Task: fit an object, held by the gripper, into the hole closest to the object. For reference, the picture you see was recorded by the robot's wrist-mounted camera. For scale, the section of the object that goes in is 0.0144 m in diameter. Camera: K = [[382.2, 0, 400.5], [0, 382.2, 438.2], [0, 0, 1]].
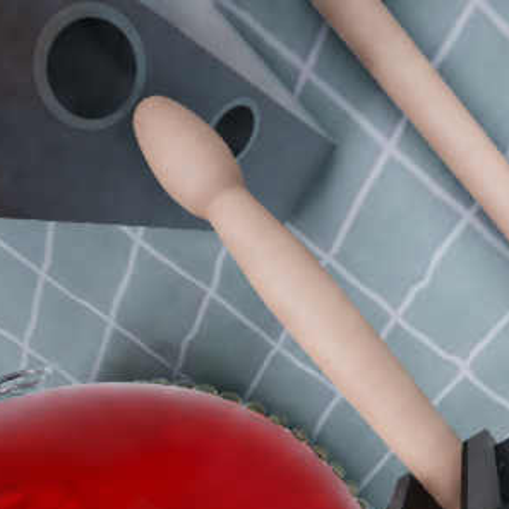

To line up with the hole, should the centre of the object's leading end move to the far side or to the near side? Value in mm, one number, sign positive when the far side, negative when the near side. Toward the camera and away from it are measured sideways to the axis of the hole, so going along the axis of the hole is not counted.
-3.8
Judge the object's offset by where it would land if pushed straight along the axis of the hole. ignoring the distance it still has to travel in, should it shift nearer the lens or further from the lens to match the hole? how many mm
nearer the lens, 3.8 mm
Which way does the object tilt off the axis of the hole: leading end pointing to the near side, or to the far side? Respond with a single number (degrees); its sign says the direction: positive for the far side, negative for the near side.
-8
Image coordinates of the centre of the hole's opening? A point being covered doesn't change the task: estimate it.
[95, 72]
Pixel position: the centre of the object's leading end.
[145, 106]
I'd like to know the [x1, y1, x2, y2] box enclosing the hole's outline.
[46, 17, 136, 119]
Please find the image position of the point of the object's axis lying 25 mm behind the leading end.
[250, 232]
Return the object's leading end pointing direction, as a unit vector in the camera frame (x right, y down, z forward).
[-0.61, -0.71, -0.34]
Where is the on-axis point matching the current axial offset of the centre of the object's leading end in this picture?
[124, 102]
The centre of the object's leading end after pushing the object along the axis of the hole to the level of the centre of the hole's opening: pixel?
[118, 78]
